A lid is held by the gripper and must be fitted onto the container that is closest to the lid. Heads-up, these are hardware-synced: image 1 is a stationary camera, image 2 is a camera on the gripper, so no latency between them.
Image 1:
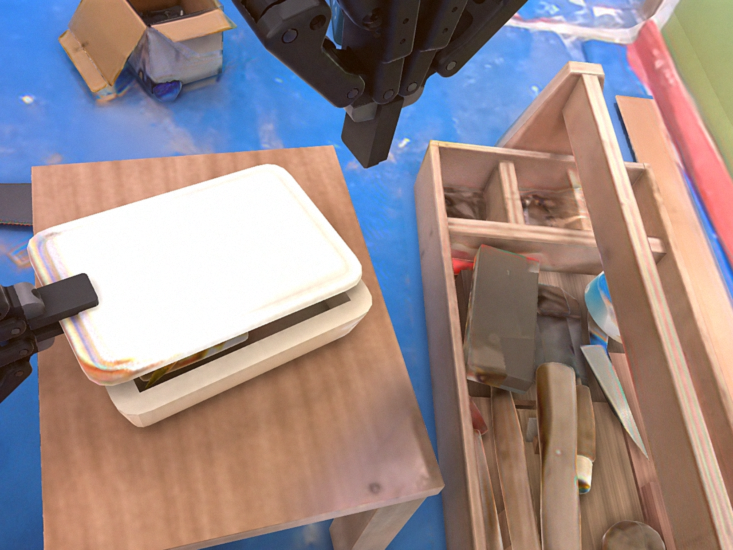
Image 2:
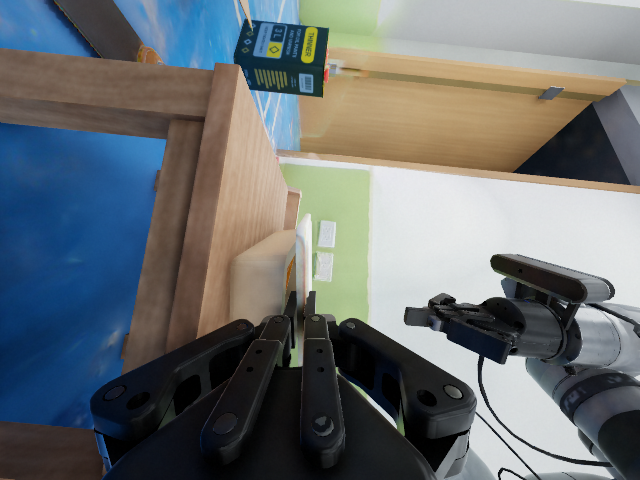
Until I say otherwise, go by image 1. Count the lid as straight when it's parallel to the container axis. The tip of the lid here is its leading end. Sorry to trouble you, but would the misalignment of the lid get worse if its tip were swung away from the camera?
No
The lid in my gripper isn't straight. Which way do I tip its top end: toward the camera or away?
Toward the camera.
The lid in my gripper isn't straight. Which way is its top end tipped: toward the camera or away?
Away from the camera.
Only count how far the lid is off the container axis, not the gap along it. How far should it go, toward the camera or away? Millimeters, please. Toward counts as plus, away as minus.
+13.3 mm
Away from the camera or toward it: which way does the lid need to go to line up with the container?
toward
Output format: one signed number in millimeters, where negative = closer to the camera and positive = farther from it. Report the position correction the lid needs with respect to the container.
-13.3
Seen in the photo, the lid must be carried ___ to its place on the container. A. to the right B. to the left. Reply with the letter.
A
